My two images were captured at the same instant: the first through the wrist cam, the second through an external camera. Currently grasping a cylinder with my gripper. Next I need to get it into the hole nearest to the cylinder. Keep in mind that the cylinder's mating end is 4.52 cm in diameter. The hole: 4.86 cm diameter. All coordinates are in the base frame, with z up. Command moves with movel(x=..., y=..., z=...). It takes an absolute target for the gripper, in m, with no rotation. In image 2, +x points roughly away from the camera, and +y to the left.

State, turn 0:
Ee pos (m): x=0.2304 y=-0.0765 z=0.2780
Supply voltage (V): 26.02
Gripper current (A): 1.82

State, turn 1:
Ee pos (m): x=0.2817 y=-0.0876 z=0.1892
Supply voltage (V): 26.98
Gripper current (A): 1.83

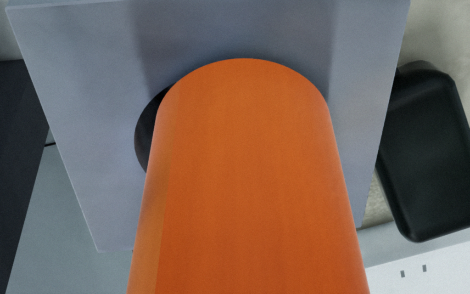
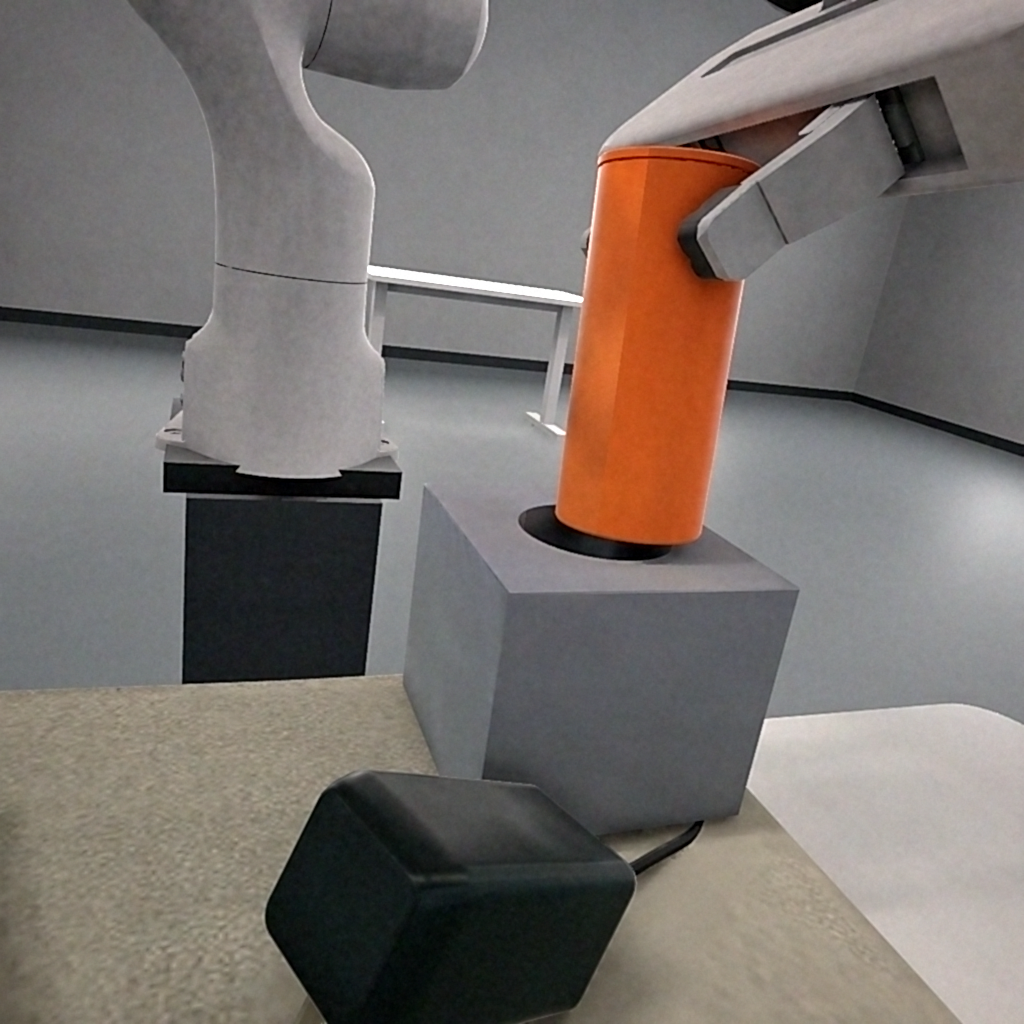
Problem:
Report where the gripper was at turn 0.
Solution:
x=0.2304 y=-0.0765 z=0.2780
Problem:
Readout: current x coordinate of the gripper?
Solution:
0.2817 m
